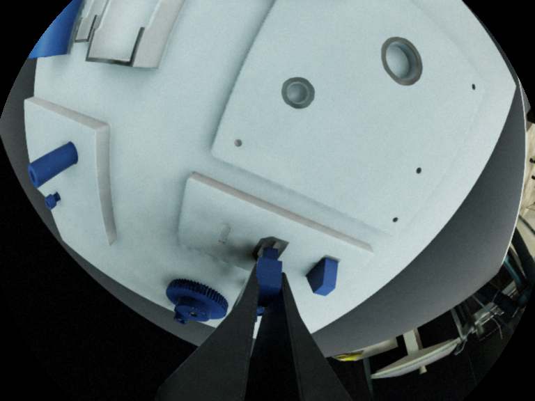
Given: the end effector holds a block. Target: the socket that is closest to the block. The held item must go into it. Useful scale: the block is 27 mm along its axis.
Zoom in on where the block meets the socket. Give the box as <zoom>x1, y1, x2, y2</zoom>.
<zoom>220, 230, 320, 330</zoom>
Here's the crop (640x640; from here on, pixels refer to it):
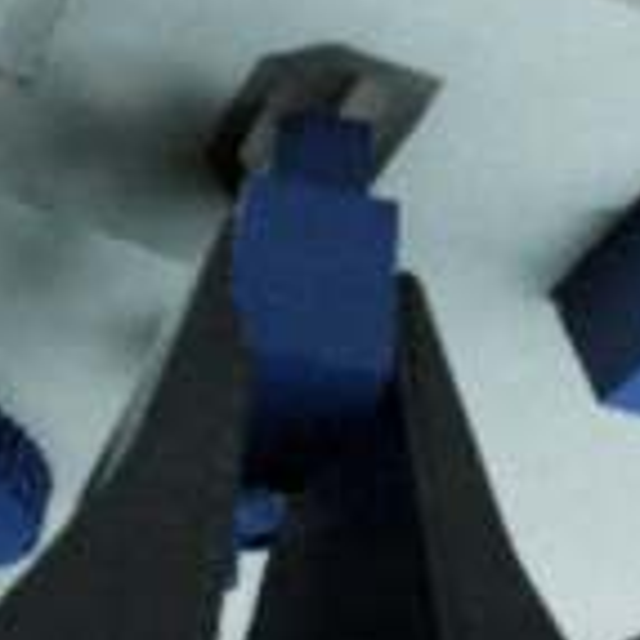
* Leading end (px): [308, 176]
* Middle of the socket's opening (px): [309, 137]
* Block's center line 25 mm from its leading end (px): [279, 410]
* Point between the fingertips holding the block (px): [301, 295]
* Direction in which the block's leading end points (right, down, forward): [0.09, -0.50, 0.86]
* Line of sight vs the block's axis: 48°
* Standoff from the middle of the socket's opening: 2.9 mm
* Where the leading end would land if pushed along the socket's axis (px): [310, 152]
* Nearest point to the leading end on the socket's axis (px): [306, 161]

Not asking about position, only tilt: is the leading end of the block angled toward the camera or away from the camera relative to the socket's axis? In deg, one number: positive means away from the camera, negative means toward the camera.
1

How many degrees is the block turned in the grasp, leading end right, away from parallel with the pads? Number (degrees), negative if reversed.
0

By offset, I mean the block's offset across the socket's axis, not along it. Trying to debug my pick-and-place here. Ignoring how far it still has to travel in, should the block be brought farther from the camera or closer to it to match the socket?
Closer

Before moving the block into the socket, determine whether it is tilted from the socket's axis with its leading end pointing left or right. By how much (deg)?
0°
